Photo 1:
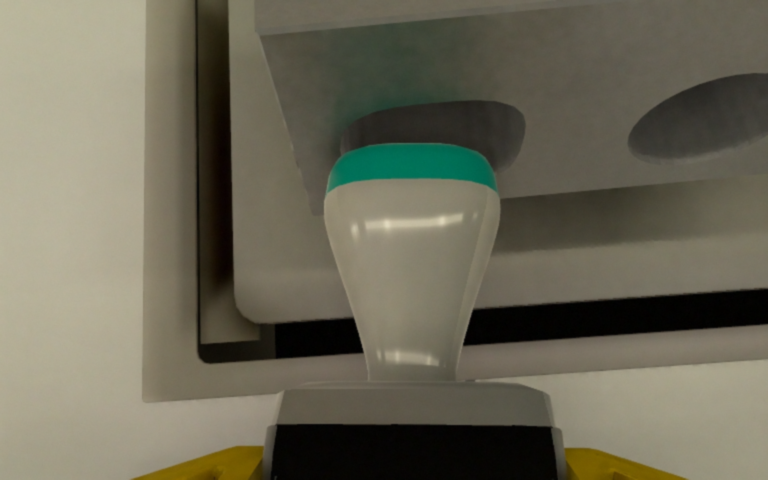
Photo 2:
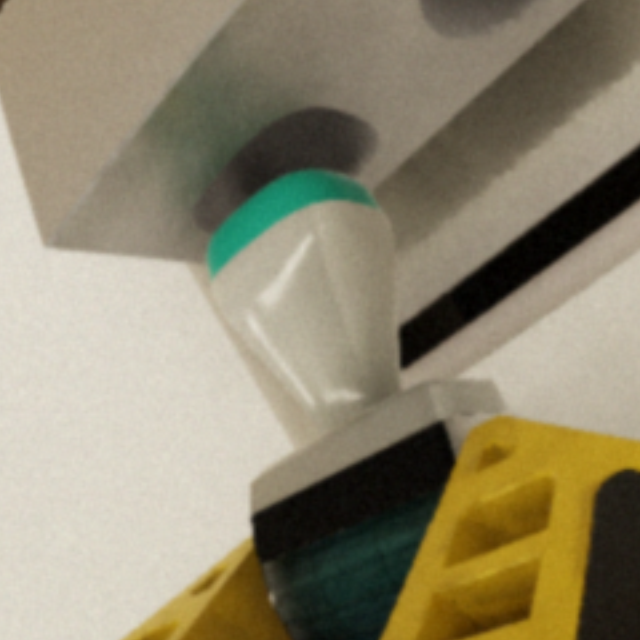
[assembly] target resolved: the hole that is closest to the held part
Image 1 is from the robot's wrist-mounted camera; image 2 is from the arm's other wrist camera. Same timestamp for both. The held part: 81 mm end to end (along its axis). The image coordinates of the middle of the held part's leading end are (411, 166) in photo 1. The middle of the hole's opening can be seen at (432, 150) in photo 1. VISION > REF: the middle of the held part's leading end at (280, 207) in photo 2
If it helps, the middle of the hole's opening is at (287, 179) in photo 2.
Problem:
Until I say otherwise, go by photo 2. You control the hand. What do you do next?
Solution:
Tilt the held part's tail end 5 deg right and 2 deg closer to the camera, pivoting on its leading end. Move the held part 3.1 mm right and 2.2 mm closer to the camera. Then guide it straight in.
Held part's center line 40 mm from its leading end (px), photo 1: (412, 412)
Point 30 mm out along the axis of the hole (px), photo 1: (455, 323)
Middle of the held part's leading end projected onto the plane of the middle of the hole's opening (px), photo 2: (273, 194)
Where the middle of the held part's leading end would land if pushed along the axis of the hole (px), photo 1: (409, 153)
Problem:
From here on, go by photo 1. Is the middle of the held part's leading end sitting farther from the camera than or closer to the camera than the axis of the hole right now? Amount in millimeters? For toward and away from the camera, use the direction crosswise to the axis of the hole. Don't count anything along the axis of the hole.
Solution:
0.0 mm
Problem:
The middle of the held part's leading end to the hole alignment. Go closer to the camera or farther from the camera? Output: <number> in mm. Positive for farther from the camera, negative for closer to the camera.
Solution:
0.0
